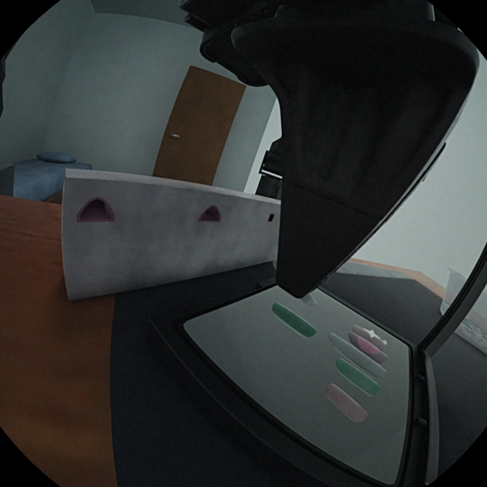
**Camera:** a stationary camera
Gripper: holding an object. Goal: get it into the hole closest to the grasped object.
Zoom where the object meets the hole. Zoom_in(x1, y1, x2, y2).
zoom_in(150, 180, 340, 370)
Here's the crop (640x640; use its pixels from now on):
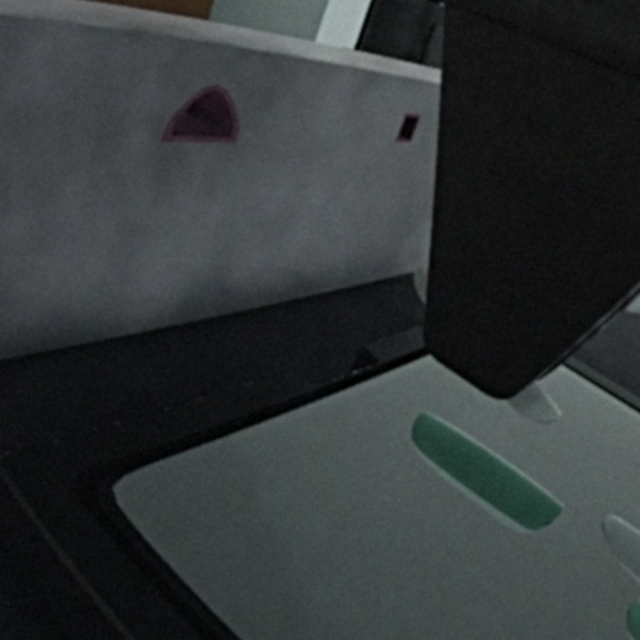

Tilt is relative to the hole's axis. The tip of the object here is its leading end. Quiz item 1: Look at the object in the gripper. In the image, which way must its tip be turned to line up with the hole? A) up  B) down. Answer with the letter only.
B

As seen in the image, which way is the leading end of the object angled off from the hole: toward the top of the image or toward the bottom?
top

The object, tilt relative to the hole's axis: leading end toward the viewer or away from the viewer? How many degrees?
toward, 5°

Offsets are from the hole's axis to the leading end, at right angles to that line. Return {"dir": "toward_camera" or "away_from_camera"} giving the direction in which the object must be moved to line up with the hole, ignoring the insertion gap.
{"dir": "toward_camera"}

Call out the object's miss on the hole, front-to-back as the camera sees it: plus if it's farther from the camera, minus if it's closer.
+6.0 mm

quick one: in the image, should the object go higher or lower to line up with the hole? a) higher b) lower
a

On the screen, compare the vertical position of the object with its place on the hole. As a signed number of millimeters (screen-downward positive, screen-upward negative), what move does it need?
-3.2 mm
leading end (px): [417, 269]
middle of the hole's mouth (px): [208, 113]
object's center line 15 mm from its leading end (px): [511, 370]
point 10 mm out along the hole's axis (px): [260, 143]
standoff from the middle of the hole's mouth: 33.1 mm
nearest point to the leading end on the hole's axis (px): [412, 231]
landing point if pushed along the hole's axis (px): [223, 150]
